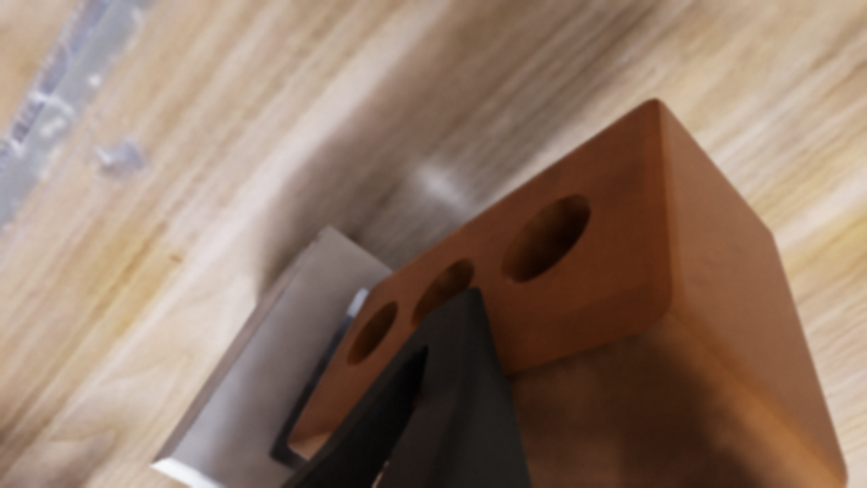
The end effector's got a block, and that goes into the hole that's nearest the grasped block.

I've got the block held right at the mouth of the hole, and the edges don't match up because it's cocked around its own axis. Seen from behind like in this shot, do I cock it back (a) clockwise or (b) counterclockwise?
b
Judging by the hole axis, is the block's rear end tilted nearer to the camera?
No
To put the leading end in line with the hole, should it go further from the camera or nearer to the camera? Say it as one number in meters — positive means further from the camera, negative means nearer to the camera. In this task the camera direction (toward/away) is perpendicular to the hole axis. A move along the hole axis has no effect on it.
0.0001
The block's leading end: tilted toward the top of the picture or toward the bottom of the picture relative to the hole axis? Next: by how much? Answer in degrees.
Down, 1 deg
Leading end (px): (385, 393)
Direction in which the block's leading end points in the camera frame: [-0.61, 0.42, 0.67]
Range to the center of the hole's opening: 15.0 cm
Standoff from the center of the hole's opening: 0.0053 m
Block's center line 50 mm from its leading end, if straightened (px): (491, 359)
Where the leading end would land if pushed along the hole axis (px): (377, 396)
